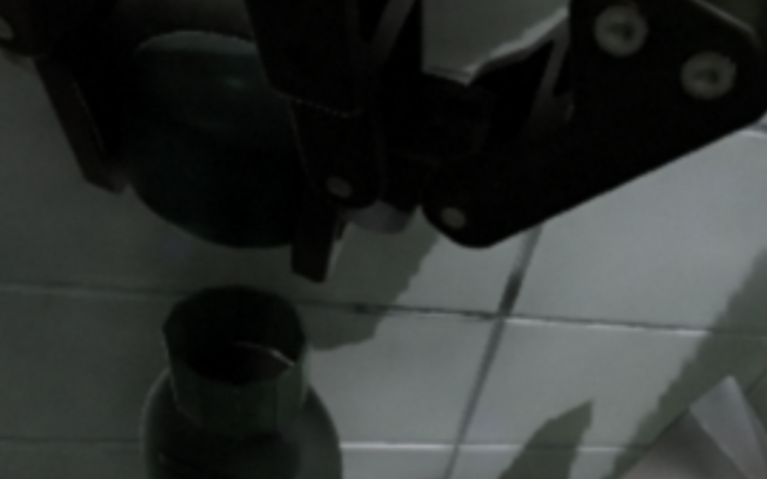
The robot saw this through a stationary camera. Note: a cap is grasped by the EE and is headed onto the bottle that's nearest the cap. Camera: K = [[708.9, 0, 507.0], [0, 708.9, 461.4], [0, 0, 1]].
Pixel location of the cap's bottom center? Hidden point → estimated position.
(225, 190)
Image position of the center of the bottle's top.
(238, 334)
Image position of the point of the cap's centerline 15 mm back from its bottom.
(233, 128)
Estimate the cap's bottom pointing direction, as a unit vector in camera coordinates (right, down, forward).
[-0.40, 0.51, 0.76]
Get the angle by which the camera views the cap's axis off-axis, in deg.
50.5
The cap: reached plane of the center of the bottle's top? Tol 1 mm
No
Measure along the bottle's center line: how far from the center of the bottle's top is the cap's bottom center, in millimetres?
31.7 mm
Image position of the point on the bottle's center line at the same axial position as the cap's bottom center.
(231, 226)
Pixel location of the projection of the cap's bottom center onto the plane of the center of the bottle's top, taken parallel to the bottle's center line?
(234, 300)
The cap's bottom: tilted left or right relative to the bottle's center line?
Left
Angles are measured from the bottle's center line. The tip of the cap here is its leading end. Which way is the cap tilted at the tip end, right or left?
Left
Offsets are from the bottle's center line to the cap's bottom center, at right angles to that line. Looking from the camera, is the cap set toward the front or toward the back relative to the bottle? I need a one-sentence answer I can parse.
It is set toward the back.
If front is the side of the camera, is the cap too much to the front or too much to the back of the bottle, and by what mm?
Too much to the back, 10.9 mm.
